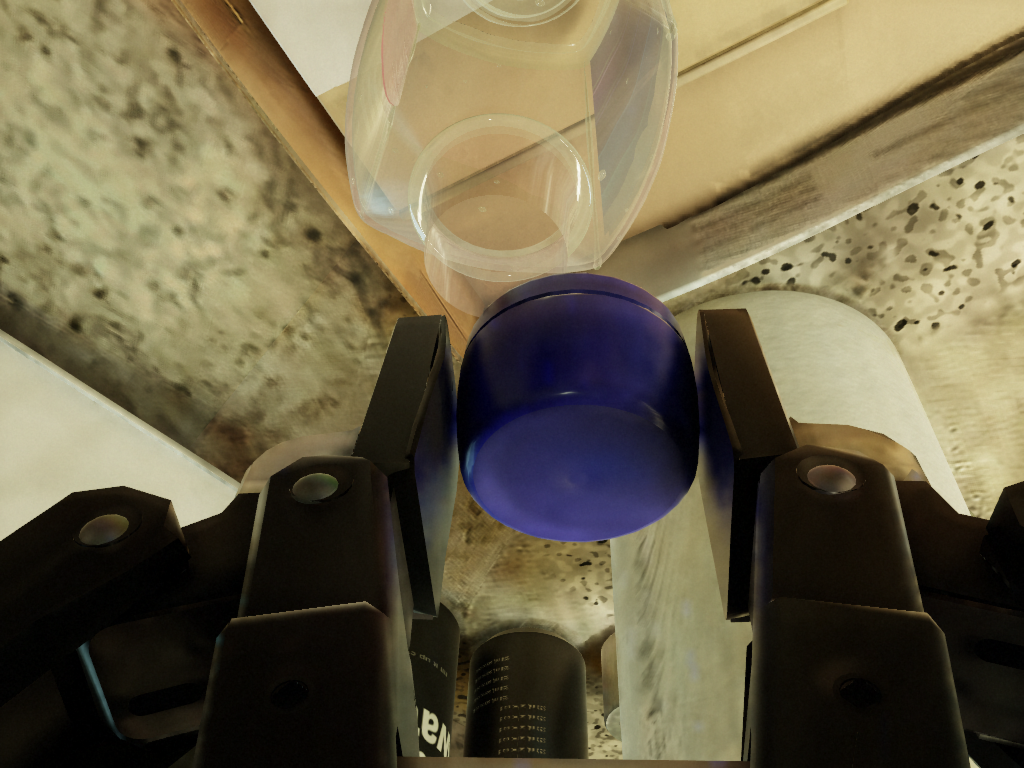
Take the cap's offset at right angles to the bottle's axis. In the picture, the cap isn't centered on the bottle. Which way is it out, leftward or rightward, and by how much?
Rightward, 12.0 mm
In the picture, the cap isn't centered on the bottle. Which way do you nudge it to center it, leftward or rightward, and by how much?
Leftward, 12.0 mm
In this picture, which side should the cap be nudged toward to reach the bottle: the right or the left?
It should be nudged toward the left.
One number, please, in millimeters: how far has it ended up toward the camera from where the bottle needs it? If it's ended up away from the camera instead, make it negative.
+1.0 mm
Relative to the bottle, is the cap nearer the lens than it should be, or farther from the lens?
Nearer
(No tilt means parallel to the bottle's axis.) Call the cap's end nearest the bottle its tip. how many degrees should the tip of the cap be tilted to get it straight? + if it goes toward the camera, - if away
-5.5°
